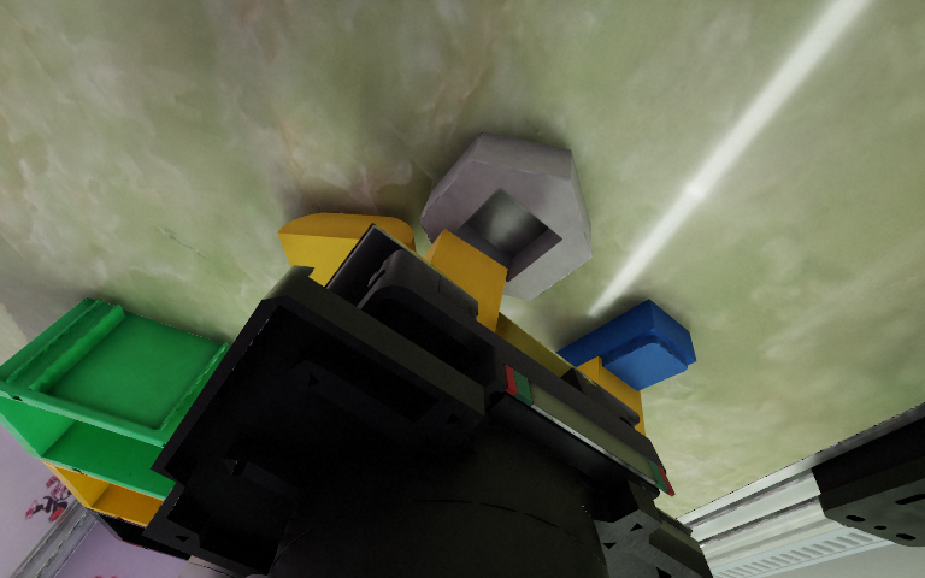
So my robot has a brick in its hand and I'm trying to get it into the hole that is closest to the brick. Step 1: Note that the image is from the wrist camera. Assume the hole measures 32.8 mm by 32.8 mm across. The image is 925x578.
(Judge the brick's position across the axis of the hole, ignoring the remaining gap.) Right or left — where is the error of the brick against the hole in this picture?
Left
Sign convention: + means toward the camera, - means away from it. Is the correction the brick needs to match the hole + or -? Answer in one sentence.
The correction is +.
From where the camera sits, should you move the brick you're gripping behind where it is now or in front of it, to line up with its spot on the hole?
In front
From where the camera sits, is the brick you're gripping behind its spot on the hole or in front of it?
Behind
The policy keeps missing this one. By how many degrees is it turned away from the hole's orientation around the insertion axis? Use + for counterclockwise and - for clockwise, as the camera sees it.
5.3°
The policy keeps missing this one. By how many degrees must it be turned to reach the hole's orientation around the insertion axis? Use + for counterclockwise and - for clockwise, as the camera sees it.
-5.3°
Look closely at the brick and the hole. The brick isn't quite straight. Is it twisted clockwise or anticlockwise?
anticlockwise
